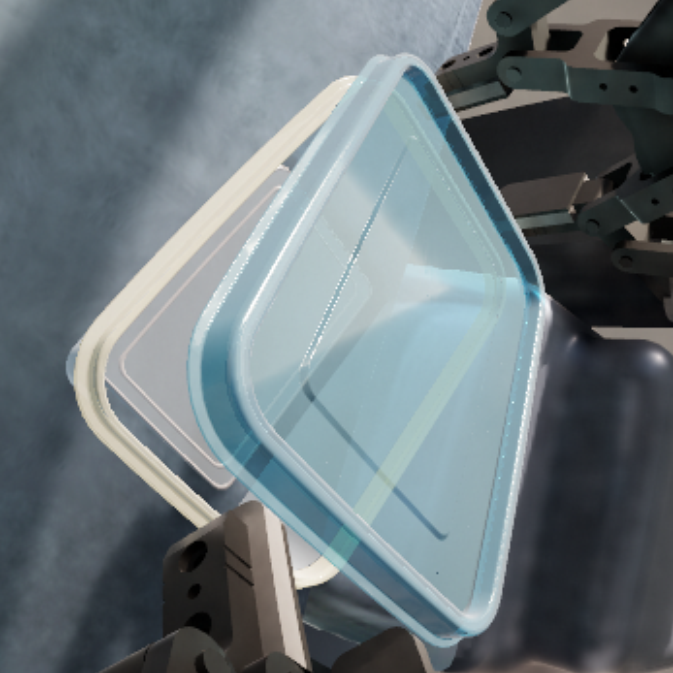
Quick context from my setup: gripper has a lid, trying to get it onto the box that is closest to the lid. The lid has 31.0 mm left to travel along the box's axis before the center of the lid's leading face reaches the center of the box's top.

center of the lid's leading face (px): (415, 323)
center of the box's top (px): (344, 324)
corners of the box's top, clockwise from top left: (380, 57), (519, 288), (318, 609), (64, 383)
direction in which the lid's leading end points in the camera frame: [-0.88, 0.23, 0.42]
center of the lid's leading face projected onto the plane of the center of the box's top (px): (342, 322)
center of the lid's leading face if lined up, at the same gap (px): (417, 325)

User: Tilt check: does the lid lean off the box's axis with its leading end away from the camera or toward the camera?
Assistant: toward

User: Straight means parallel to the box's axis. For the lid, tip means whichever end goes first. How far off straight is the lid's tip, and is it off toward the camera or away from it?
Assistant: 15°, toward the camera

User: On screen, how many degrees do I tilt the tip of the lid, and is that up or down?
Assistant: 13°, up

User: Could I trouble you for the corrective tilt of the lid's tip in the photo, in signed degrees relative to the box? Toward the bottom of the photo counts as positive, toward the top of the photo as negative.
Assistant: -13°

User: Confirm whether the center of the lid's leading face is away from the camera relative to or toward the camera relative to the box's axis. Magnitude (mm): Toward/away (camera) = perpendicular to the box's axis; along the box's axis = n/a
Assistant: 0.7 mm toward
